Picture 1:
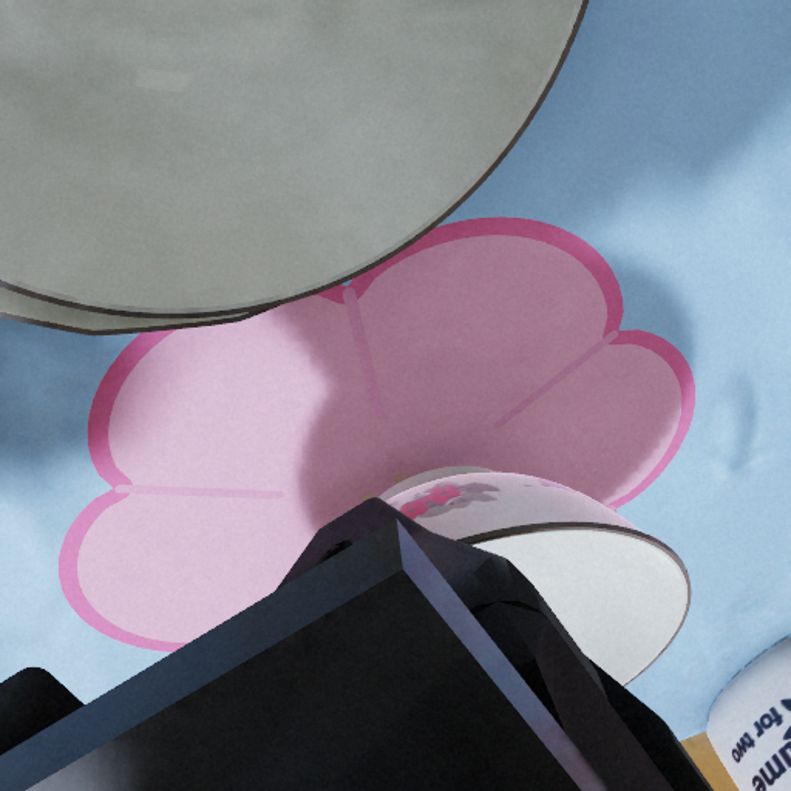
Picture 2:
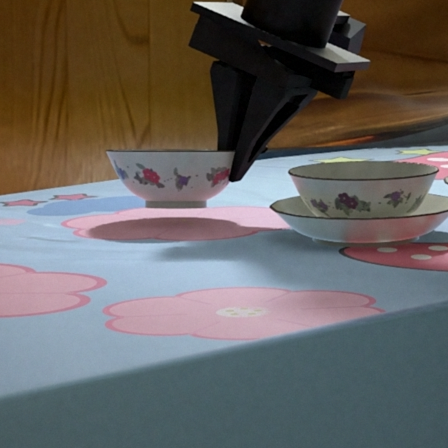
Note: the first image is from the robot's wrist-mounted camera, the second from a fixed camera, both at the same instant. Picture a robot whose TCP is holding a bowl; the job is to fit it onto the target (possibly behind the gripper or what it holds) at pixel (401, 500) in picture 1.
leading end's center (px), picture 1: [438, 522]
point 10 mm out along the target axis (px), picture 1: [414, 530]
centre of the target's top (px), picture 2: [183, 222]
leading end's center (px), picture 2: [176, 207]
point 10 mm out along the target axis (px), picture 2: [182, 206]
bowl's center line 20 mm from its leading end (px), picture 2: [176, 176]
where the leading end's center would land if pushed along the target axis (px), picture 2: [176, 223]
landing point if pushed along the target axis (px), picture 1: [424, 491]

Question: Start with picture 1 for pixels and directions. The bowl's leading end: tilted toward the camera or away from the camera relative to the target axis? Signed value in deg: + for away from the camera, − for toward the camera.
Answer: -2

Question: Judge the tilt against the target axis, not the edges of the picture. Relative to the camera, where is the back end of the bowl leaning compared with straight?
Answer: Away from the camera
